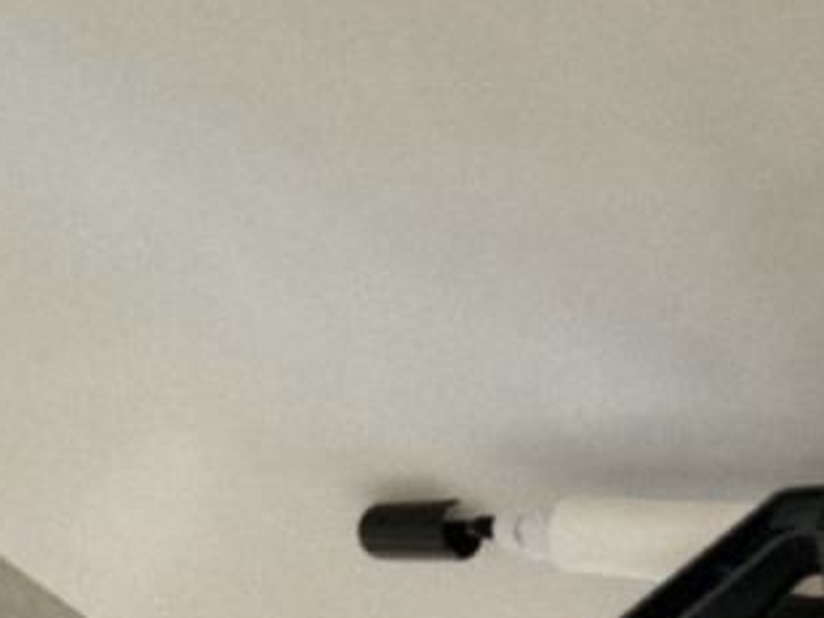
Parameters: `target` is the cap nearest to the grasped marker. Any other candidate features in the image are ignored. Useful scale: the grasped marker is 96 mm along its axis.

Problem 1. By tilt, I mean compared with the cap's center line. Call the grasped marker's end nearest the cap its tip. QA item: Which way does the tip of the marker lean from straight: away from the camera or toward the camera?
The tip leans 3° toward the camera.

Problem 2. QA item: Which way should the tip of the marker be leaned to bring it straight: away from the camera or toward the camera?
The tip should be leaned 3° away from the camera.

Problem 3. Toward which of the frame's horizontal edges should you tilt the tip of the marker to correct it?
Toward the bottom edge

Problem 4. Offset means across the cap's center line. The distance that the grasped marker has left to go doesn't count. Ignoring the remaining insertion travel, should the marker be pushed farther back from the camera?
Yes.
